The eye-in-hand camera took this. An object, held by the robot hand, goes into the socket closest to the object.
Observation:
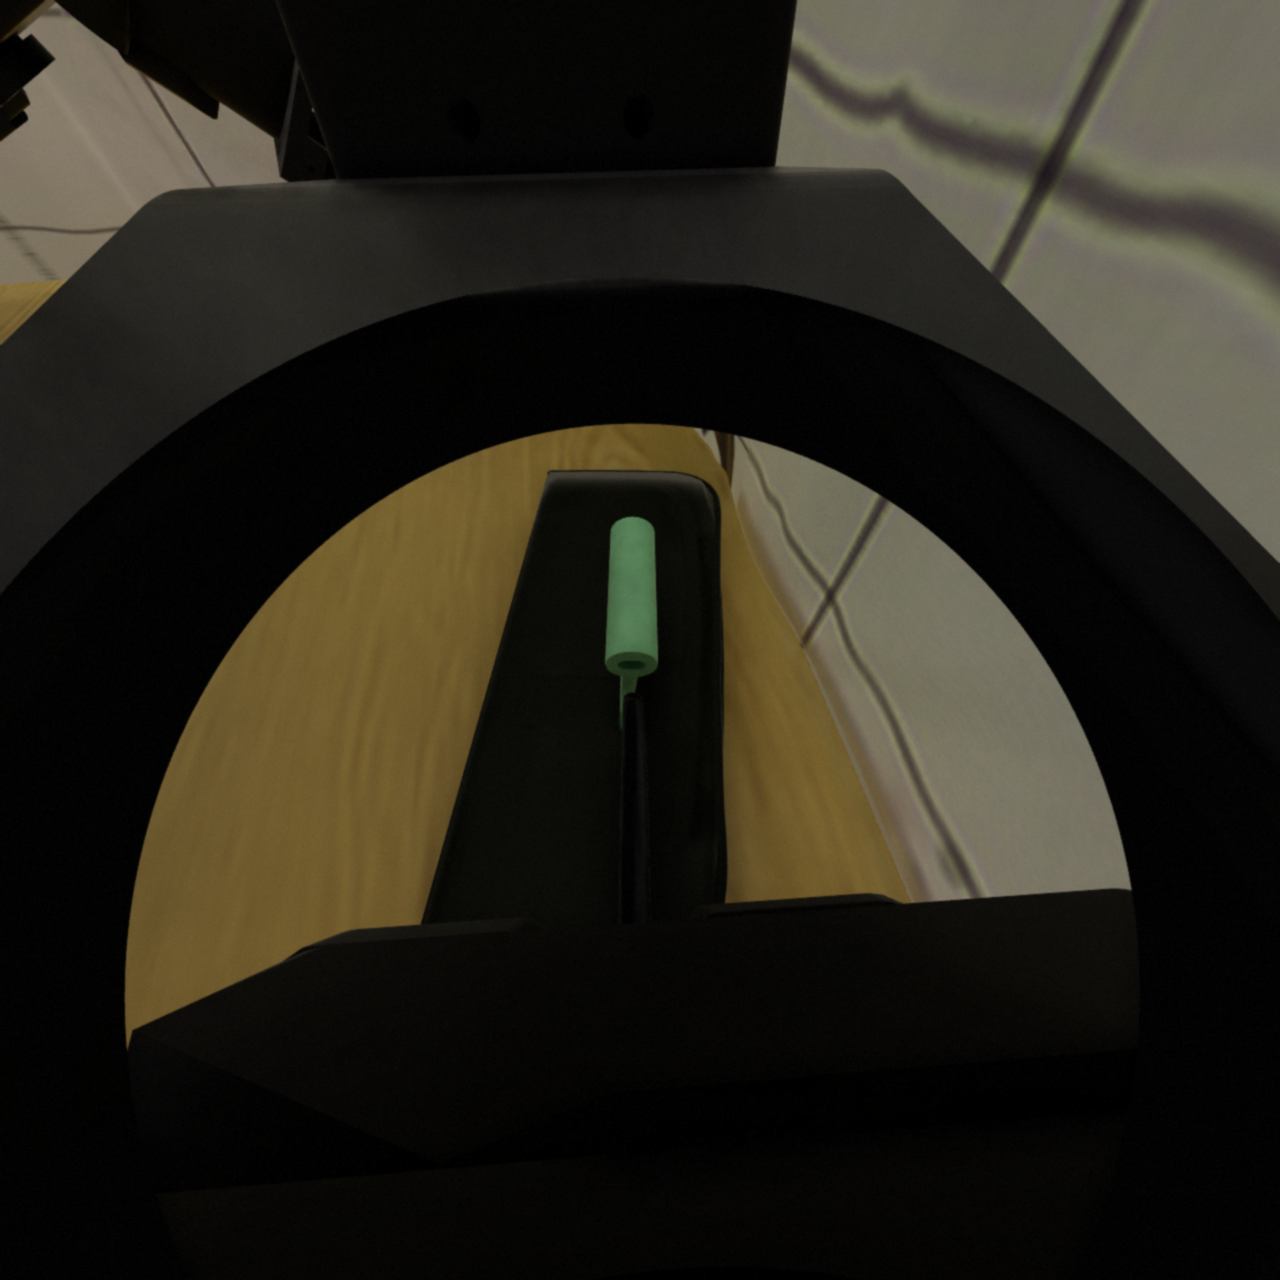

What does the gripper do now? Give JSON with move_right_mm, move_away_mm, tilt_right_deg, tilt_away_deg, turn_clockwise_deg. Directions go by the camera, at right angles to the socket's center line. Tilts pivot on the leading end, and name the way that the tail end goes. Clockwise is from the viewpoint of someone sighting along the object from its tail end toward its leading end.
{"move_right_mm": -0.3, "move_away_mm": 1.6, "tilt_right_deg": 0, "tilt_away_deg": -15, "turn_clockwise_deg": 0}
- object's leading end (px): (632, 692)
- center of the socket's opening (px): (631, 665)
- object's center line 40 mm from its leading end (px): (632, 876)
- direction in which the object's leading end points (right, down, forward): [-0.01, -0.95, 0.30]
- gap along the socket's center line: 8 mm
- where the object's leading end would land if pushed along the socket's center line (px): (632, 662)
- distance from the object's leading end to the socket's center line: 2 mm
